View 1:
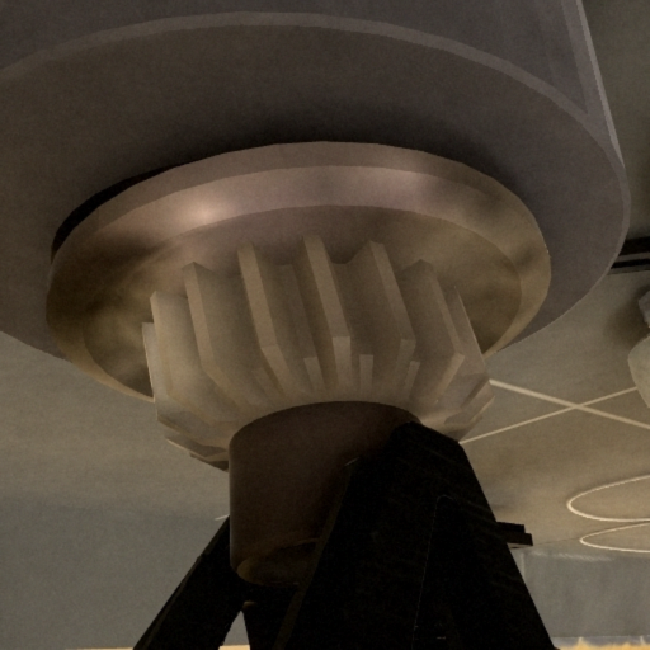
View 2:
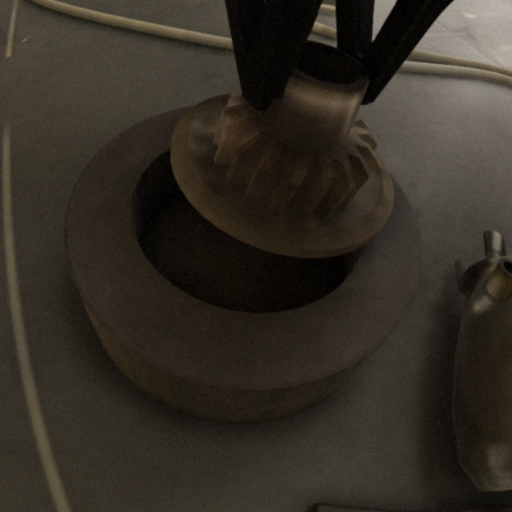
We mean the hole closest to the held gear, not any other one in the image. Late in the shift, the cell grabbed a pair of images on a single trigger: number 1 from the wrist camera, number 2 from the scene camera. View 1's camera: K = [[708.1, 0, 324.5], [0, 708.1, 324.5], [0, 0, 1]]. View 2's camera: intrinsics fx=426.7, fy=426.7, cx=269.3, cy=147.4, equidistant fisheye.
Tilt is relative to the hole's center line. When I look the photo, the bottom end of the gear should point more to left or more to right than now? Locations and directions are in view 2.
right

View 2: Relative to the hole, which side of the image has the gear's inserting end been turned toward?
Left
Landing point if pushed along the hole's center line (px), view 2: (278, 188)
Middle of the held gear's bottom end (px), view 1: (302, 295)
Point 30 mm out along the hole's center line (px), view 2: (258, 144)

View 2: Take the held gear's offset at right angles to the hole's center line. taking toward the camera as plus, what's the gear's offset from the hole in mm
-12 mm

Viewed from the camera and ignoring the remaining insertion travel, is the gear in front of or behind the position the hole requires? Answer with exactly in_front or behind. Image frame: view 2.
behind
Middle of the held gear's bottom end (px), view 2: (282, 169)
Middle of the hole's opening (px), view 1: (278, 285)
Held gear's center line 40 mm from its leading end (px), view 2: (315, 74)
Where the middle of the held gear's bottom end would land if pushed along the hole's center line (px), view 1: (301, 246)

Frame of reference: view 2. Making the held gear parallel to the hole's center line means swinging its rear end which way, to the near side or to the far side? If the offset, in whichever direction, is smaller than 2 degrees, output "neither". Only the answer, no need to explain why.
Near side

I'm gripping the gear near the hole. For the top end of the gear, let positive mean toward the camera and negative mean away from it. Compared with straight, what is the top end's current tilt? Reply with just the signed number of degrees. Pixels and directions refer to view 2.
-2.4
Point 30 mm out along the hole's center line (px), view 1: (279, 433)
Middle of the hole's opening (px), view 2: (248, 208)
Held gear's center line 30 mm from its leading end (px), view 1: (321, 462)

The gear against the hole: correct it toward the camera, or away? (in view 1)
away

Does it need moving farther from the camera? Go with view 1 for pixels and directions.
Yes.
